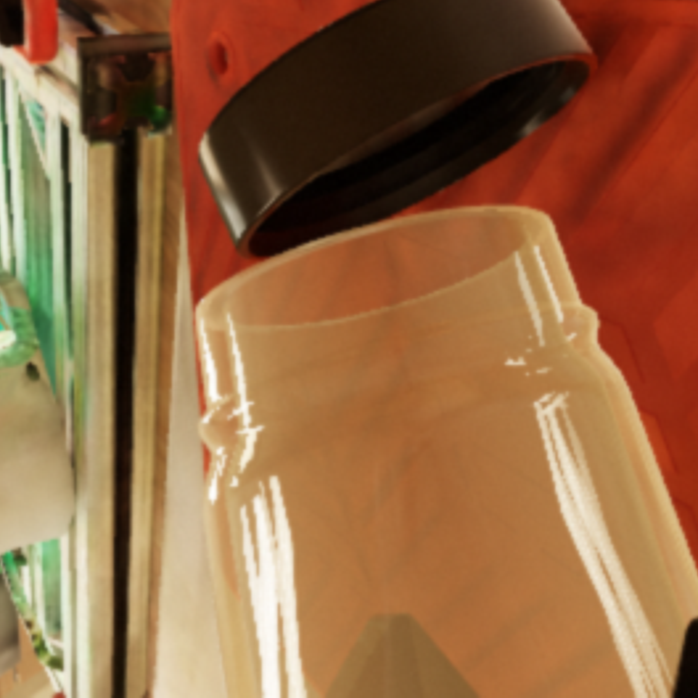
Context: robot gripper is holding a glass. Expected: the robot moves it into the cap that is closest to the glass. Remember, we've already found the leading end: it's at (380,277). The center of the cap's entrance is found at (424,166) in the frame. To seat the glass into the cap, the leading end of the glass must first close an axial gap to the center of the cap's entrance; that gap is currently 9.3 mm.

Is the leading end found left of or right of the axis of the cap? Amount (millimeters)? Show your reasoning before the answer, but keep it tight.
Leading end at (380,277), cap at (424,166)
Gap along the axis ≈ 9.3 mm
Pushed straight in, it lands at (347,212)
Its miss has a component of 88.9 px left
Scale that way ≈ 7.9 px/mm
Offset = 88.9 / 7.9 = 11.3 mm
Final answer: Left, 11.3 mm
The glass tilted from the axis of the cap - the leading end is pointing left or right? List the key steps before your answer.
Leading end at (380,277)
30 mm back along its center line: (446,546)
If it were straight, that would be at (499,513)
The difference has a component of 57.8 px left
At about 9.16 px/mm, that's 57.8 / 9.16 = 6.3 mm
Its back end leans asin(6.3 / 30) = 12° that way, so its leading end points right
Final answer: Right
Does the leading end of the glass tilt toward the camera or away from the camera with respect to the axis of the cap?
Away
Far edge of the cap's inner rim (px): (429,196)
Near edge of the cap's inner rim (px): (415,114)
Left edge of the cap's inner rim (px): (254,256)
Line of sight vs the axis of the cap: 79°
